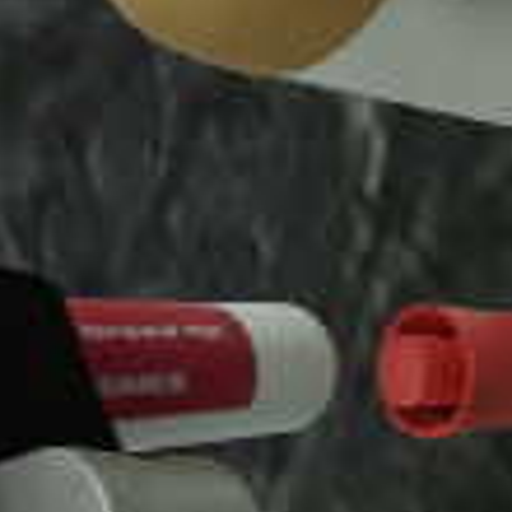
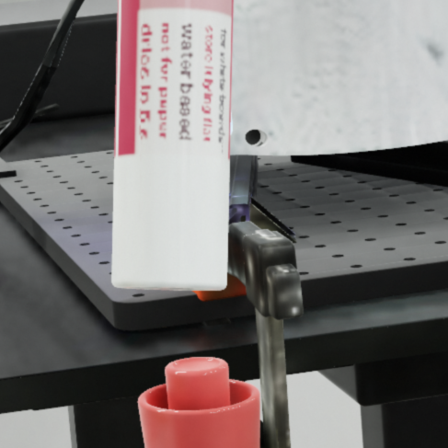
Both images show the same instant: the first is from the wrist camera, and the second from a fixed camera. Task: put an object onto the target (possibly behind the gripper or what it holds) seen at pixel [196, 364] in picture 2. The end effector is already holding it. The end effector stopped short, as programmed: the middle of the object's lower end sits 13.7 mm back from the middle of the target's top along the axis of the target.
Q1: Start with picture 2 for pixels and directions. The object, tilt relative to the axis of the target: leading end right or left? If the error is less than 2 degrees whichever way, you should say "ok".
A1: left
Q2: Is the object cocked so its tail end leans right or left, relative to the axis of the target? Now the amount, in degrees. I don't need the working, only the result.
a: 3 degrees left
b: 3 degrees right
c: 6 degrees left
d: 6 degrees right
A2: d
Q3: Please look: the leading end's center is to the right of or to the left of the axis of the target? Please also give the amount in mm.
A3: left, 3.2 mm
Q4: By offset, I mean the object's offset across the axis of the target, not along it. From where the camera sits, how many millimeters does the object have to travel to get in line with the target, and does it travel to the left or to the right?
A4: 3.2 mm, to the right
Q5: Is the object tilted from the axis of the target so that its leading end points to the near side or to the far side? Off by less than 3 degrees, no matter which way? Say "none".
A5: near side
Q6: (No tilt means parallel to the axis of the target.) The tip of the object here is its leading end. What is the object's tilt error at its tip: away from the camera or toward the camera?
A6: The tip is off by 14° toward the camera.
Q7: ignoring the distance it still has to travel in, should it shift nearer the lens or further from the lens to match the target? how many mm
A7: further from the lens, 7.8 mm
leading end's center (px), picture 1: (285, 367)
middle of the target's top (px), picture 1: (399, 371)
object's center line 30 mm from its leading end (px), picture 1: (143, 375)
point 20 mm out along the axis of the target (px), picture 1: (292, 373)
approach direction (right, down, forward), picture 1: [0.73, 0.11, 0.68]
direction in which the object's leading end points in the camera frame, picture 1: [0.53, 0.12, 0.84]
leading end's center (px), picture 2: (169, 288)
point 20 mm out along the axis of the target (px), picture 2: (186, 235)
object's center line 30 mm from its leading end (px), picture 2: (173, 86)
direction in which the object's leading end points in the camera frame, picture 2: [-0.03, 1.00, -0.09]
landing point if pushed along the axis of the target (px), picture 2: (175, 379)
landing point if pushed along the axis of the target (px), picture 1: (357, 366)
